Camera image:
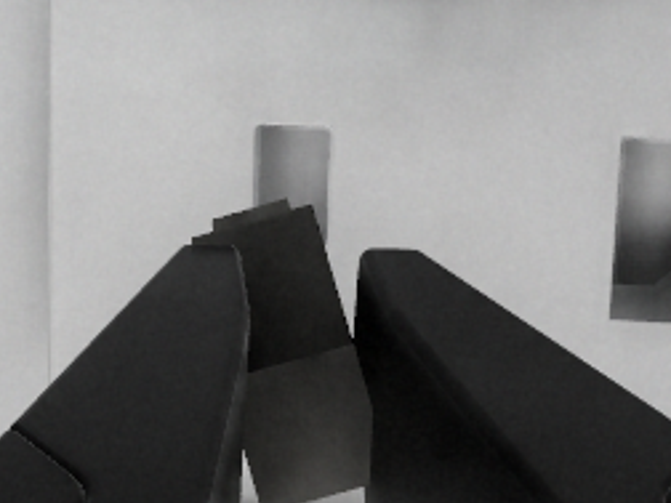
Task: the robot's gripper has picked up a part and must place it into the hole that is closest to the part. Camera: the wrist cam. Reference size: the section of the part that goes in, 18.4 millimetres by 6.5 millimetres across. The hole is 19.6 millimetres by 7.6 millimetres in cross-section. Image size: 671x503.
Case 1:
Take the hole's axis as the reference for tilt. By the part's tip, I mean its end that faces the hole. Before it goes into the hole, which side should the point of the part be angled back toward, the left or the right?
It should be angled back toward the right.
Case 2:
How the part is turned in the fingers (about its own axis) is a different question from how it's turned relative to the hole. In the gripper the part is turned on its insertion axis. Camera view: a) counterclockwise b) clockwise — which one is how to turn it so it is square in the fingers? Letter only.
b
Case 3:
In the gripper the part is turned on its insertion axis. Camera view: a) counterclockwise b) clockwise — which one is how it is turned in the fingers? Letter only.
a
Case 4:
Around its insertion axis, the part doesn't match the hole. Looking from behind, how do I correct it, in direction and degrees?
Clockwise by 17°
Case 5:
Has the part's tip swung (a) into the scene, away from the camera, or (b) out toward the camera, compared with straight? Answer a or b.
a
